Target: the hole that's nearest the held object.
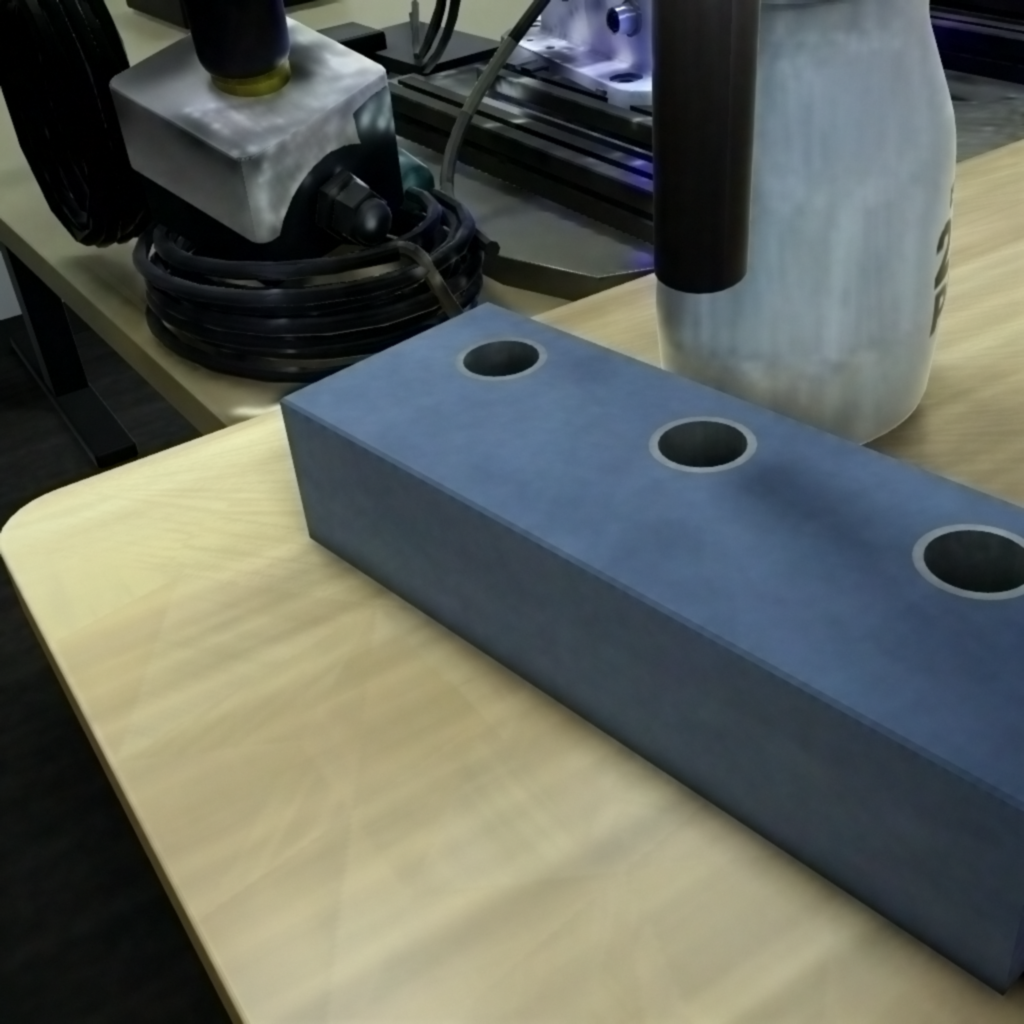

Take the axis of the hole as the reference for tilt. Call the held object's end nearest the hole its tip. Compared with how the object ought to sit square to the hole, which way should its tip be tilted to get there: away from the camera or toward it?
Toward it

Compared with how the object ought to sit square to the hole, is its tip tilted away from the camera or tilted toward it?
Away from the camera
